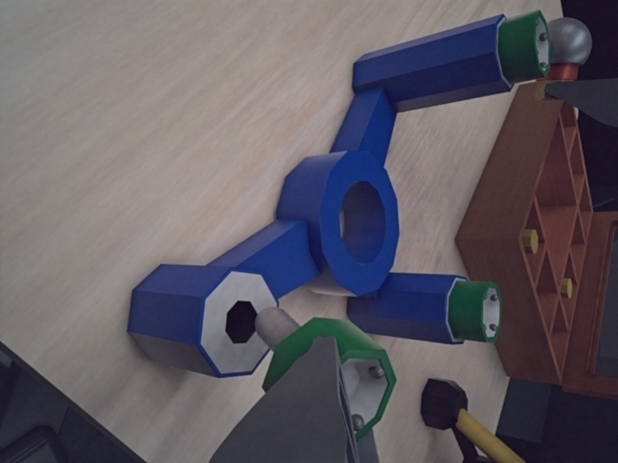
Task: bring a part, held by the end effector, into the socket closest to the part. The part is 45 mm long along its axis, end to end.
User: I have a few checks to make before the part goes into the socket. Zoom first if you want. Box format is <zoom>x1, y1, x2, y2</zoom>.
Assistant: <zoom>180, 250, 330, 400</zoom>
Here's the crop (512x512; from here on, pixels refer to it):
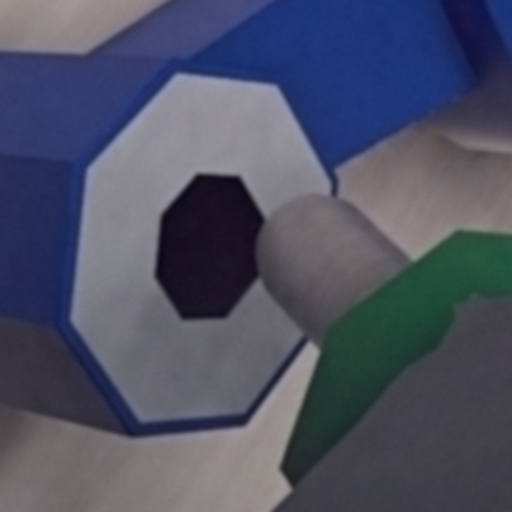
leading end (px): (300, 237)
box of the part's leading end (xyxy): [250, 188, 349, 286]
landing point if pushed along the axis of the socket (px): (222, 227)
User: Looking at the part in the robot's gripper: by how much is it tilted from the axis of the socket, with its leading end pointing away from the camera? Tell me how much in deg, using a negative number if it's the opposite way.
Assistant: 13
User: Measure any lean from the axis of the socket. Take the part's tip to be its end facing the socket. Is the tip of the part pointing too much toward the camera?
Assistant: No
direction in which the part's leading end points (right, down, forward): [-0.52, -0.33, 0.79]
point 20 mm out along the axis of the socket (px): (362, 268)
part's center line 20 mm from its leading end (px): (406, 346)
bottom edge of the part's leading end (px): (280, 286)
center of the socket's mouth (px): (211, 246)
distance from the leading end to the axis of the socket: 2 mm
